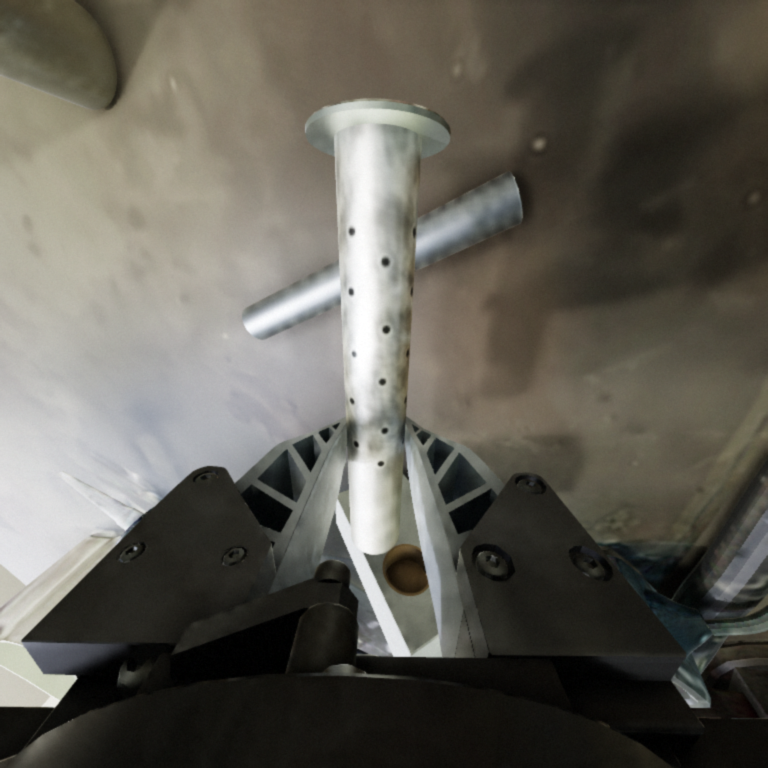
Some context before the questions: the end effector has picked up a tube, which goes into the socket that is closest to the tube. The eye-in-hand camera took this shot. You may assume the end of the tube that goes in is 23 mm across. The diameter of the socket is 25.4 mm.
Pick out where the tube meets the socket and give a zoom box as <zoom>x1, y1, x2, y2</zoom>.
<zoom>220, 380, 530, 690</zoom>
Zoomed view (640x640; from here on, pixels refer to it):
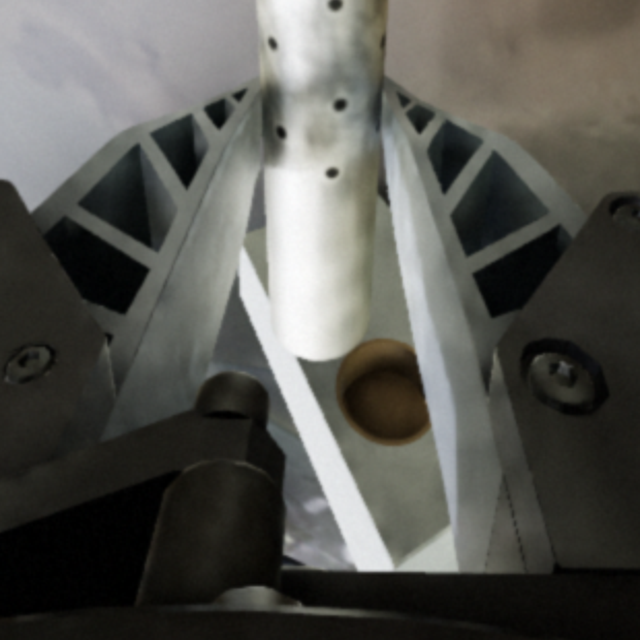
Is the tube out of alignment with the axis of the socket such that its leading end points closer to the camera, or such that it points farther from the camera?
closer
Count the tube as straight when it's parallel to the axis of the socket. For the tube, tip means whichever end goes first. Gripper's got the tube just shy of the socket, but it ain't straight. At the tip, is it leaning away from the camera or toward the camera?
Toward
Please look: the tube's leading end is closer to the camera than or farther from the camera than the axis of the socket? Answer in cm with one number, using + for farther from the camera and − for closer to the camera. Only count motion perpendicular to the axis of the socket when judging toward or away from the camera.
-0.67
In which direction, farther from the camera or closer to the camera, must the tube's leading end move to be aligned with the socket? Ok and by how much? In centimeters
farther, 0.67 cm
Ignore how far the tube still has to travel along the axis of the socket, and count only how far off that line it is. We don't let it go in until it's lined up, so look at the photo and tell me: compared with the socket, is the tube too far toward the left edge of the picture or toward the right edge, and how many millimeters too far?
Toward the left edge, 18.1 mm
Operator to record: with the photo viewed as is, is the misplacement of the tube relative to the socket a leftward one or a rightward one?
Leftward
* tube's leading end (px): (320, 313)
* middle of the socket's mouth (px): (387, 388)
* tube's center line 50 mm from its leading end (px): (321, 137)
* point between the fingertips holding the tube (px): (323, 111)
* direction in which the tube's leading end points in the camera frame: [-0.02, 0.91, 0.41]
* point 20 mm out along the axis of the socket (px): (393, 339)
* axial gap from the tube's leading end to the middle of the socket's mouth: 3.52 cm
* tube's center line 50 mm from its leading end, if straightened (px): (326, 142)
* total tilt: 2°
